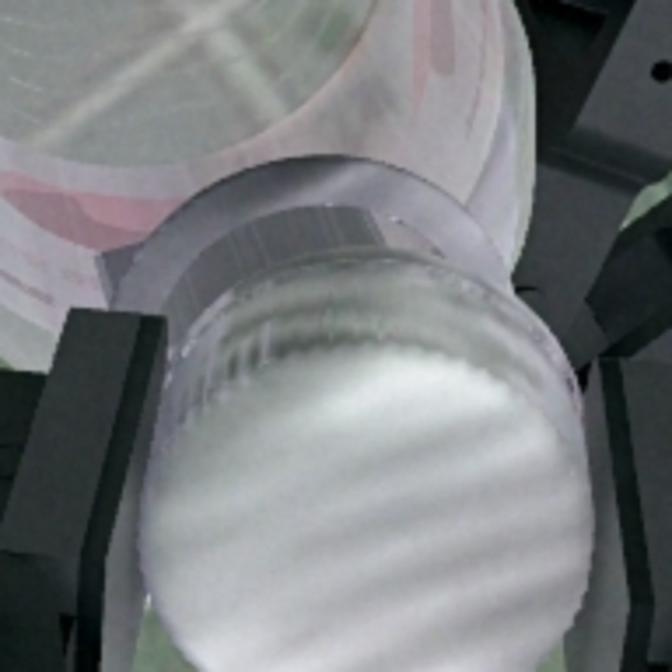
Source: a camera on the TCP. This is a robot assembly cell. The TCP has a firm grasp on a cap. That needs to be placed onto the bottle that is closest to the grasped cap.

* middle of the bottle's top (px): (315, 355)
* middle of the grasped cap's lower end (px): (371, 440)
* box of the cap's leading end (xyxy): [153, 244, 586, 622]
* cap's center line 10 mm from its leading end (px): (368, 509)
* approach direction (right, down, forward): [-0.28, -0.47, 0.84]
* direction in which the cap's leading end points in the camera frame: [-0.07, -0.48, 0.87]
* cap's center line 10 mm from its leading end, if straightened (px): (399, 508)
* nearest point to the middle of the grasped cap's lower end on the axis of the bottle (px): (363, 476)
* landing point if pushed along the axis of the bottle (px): (322, 321)
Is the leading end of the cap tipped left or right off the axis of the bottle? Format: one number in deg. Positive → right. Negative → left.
12
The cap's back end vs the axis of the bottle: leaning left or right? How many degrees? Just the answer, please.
left, 12 deg
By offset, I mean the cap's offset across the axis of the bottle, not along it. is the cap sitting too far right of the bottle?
yes
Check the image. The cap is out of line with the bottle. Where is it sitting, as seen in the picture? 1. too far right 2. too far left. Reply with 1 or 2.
1
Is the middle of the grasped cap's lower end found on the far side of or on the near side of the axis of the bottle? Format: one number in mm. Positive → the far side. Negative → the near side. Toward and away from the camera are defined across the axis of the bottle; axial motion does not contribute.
-2.6
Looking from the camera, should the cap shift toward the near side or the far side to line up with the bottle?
Far side
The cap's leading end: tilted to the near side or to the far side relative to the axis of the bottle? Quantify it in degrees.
far side, 4 deg
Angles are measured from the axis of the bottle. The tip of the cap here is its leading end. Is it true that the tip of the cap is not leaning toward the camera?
Yes
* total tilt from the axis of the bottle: 12 deg
